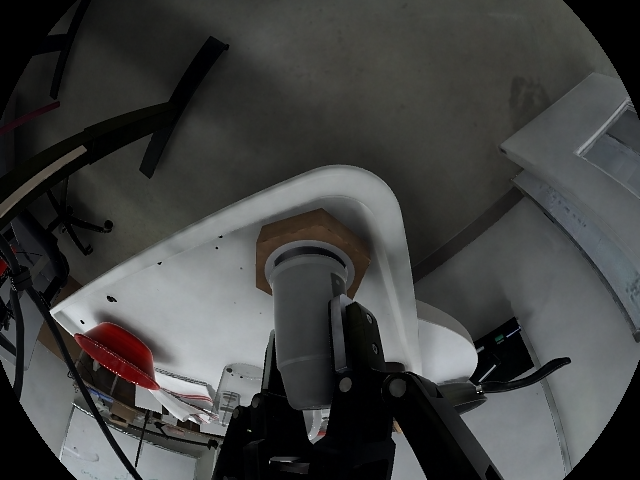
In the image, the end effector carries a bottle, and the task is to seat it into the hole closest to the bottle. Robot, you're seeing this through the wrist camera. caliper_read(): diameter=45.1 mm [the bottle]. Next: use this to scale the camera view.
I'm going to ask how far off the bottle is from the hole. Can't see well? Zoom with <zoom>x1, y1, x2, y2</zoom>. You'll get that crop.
<zoom>190, 180, 430, 420</zoom>
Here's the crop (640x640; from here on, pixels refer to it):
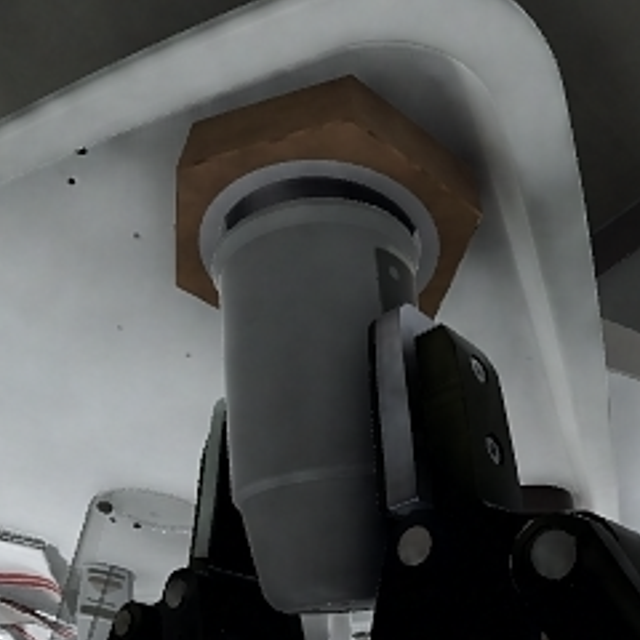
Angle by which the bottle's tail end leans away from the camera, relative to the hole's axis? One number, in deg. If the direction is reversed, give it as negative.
6
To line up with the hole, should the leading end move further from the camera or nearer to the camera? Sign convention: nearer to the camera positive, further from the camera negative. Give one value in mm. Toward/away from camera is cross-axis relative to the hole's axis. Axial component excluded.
-1
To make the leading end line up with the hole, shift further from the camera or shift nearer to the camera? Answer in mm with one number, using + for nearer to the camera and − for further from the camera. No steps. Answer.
-1
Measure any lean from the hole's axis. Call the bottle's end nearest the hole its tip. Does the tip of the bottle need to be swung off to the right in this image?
Yes.
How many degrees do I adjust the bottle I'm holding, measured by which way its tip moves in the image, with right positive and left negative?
7°
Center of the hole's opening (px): (318, 255)
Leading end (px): (315, 265)
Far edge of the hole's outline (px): (314, 318)
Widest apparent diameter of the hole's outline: 204 px
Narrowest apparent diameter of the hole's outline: 142 px
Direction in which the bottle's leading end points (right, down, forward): [-0.11, -0.69, 0.72]
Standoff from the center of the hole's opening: 4 mm
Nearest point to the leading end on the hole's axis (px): (317, 267)
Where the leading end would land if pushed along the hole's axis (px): (315, 253)
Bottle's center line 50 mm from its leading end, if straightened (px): (303, 475)
